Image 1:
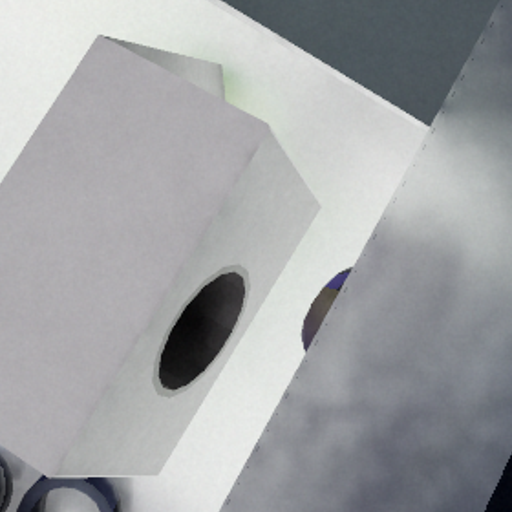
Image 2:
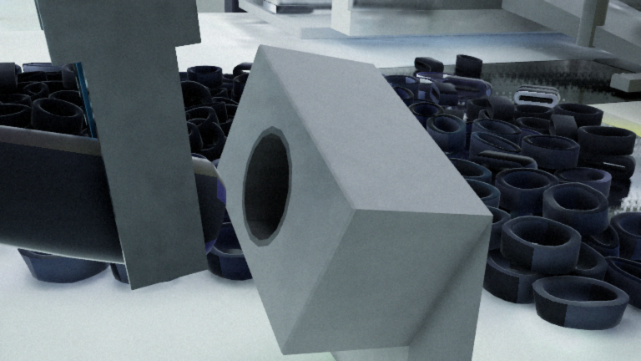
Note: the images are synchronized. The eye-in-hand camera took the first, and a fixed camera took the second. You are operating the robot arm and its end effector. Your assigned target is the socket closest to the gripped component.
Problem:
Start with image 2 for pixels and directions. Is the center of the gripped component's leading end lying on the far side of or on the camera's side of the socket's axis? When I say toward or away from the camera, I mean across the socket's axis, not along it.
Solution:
camera's side
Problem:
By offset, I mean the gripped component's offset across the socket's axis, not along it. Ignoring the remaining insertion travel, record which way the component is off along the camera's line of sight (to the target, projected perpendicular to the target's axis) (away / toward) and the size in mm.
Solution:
Toward, 15.6 mm
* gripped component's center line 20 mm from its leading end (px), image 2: (129, 203)
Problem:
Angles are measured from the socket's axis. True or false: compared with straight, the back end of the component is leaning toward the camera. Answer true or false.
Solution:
true
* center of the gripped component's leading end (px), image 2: (209, 216)
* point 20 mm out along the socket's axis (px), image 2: (197, 182)
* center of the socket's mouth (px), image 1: (203, 331)
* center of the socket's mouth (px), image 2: (265, 186)
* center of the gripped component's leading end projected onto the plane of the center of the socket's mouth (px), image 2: (288, 219)
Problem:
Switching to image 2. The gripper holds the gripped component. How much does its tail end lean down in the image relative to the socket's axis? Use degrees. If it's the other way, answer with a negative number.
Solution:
-7
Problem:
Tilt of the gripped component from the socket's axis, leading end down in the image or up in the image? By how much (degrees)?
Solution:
7 deg down
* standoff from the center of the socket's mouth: 21.8 mm
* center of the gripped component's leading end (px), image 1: (331, 307)
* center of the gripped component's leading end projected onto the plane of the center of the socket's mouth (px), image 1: (243, 256)
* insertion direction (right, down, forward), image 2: [0.87, 0.06, 0.49]
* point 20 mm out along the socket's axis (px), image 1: (282, 379)
